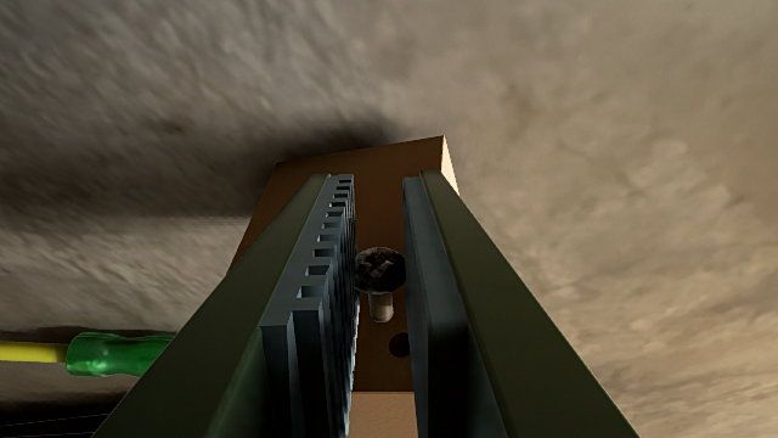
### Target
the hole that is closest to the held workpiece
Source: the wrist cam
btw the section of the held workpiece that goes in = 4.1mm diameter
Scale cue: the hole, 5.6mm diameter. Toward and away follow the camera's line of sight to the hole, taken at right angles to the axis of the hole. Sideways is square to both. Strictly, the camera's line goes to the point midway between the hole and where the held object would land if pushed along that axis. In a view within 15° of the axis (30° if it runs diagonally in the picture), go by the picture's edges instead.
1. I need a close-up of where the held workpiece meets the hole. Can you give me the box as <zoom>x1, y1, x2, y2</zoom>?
<zoom>290, 240, 460, 410</zoom>
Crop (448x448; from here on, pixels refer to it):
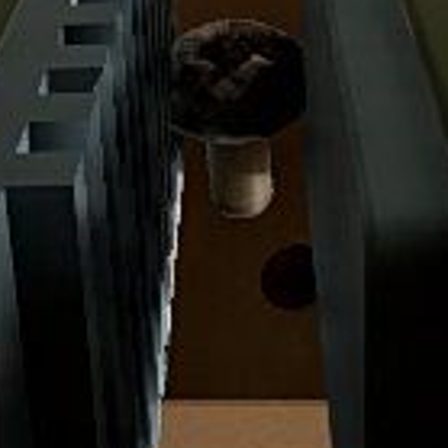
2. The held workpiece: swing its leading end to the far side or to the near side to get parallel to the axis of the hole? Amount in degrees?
2 deg to the far side
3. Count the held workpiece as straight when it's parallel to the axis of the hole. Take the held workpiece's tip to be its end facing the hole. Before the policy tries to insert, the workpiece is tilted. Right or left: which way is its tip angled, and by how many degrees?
Left, 16 degrees
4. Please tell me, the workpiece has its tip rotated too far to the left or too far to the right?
Too far to the left.
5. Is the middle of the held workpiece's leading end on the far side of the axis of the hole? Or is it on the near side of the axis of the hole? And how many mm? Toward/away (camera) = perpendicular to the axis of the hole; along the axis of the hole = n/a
2.3 mm to the near side
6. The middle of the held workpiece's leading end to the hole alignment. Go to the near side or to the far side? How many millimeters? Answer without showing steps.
2.3 mm to the far side
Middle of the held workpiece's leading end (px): [242, 197]
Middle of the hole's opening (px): [294, 276]
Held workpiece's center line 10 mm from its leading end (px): [233, 91]
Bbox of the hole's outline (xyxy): [260, 244, 329, 309]
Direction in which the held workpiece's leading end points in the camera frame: [0.05, 0.80, 0.60]
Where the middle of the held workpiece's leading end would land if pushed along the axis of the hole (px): [300, 303]
